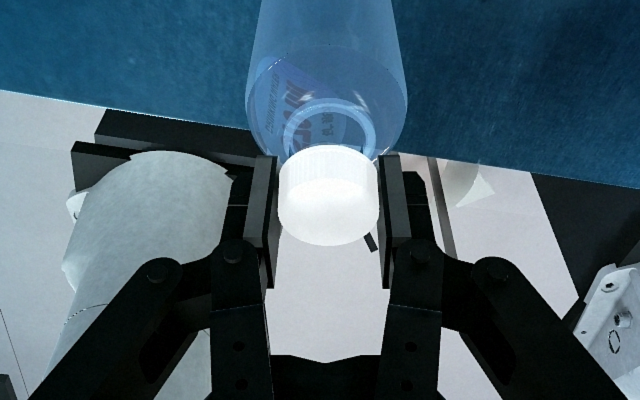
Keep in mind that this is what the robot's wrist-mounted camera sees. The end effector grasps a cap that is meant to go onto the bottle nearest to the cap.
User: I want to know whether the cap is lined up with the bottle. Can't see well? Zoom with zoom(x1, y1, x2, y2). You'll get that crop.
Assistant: zoom(210, 70, 410, 270)
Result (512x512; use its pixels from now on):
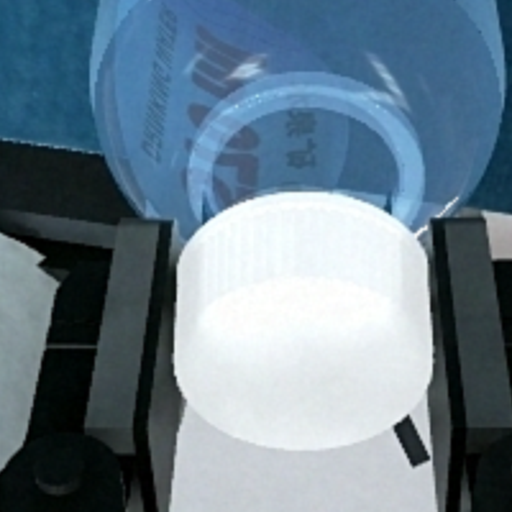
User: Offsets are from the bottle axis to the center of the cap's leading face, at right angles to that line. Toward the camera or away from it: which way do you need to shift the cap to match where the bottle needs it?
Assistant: Toward
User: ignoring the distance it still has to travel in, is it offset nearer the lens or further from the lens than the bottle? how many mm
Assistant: further from the lens, 2.0 mm
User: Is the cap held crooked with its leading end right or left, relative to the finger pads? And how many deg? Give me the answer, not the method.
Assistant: 0.6° left
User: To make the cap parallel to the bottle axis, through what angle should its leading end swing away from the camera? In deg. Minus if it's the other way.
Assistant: 5.1
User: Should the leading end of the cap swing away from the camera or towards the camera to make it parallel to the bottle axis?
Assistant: Away
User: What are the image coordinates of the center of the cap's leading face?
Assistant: (303, 284)
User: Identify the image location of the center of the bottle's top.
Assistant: (305, 186)
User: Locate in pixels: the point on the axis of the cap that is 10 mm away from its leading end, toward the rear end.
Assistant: (303, 344)
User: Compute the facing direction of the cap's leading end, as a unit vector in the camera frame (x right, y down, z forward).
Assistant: [0.01, -0.75, 0.67]
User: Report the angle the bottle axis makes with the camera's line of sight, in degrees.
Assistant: 37.4
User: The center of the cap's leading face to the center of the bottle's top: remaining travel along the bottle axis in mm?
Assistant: 17.4 mm
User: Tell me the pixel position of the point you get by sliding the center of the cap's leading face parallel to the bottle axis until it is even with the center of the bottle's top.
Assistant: (303, 198)
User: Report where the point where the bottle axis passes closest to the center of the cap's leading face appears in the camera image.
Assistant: (306, 272)
